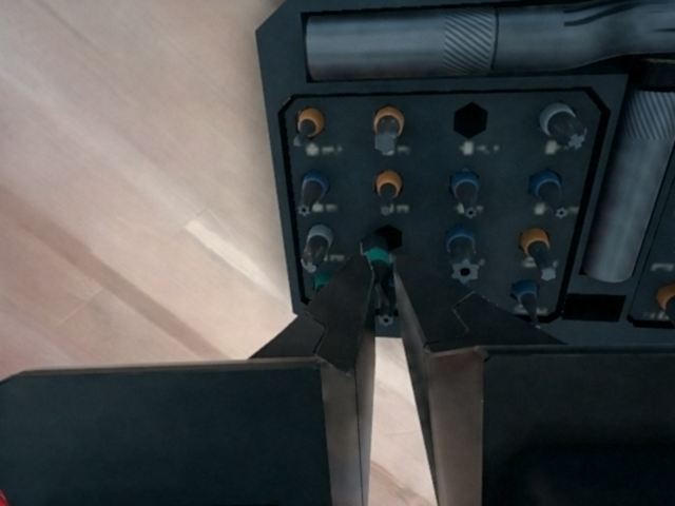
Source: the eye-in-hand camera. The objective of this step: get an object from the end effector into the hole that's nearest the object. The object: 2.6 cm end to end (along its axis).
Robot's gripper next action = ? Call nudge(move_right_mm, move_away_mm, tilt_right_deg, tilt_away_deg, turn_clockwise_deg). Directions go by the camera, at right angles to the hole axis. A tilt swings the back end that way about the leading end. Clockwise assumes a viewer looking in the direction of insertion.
nudge(3.7, -1.5, -8, 7, 0)
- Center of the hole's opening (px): [388, 238]
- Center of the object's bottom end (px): [372, 244]
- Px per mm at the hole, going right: 3.9
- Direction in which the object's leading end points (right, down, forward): [-0.01, -0.43, 0.90]
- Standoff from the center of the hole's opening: 1.3 mm
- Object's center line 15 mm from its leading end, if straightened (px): [367, 276]
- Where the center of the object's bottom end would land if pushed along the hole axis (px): [373, 241]
